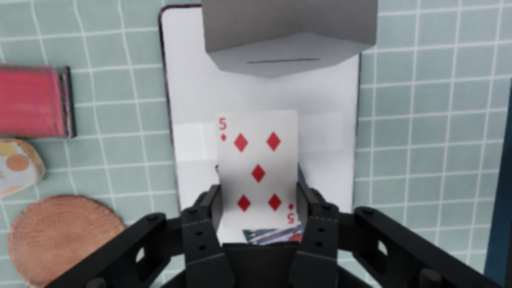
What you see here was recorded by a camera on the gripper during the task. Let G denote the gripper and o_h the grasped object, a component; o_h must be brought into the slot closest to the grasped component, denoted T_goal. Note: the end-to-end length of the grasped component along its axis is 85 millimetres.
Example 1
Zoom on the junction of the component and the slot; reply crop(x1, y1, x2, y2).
crop(80, 0, 360, 280)
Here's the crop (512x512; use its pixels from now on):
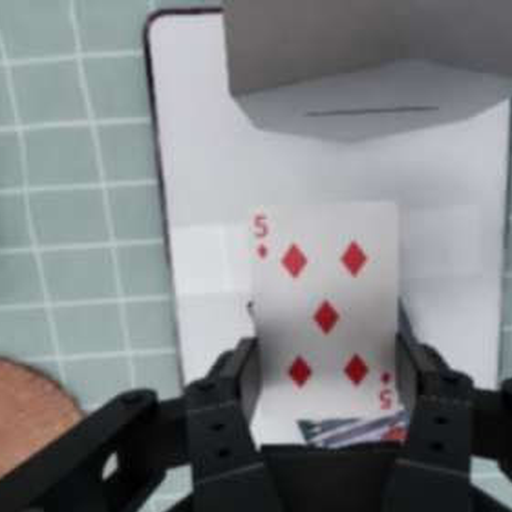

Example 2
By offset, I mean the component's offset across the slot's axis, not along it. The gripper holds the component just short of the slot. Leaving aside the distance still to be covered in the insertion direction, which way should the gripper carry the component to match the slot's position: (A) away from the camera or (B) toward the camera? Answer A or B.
A

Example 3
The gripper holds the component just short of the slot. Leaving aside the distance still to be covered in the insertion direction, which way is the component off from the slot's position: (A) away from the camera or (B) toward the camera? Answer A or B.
B

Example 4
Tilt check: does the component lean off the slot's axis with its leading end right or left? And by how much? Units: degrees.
right, 1°
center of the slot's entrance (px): [372, 111]
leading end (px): [321, 203]
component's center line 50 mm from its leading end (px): [326, 334]
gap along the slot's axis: 0.0346 m
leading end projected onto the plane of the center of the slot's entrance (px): [317, 101]
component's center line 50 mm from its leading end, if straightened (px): [328, 335]
